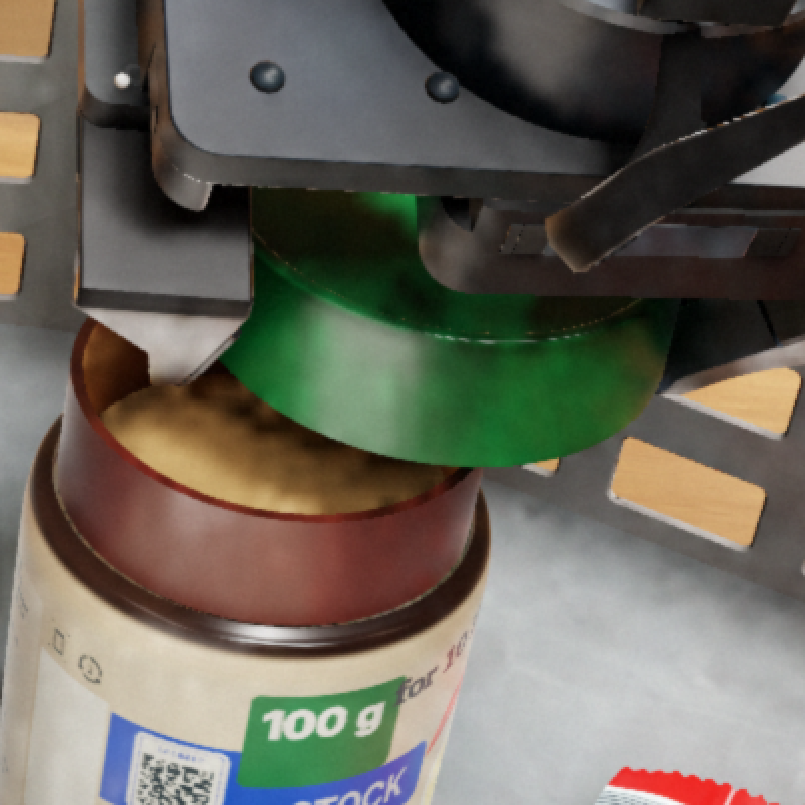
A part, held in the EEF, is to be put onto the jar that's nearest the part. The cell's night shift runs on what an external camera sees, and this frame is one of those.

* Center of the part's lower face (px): (429, 311)
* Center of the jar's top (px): (283, 385)
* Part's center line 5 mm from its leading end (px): (435, 283)
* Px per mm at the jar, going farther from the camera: 4.3
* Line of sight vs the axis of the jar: 53°
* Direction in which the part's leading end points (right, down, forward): [-0.18, 0.76, 0.62]
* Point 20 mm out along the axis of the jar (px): (304, 267)
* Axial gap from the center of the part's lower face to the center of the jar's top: 0.010 m
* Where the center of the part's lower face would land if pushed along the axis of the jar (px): (417, 370)
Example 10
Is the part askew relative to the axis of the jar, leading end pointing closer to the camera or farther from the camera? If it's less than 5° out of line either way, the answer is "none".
none
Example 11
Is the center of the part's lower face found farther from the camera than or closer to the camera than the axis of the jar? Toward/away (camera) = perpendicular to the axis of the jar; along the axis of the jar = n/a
Farther
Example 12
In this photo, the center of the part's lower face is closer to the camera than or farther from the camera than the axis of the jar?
Farther
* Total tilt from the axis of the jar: 1°
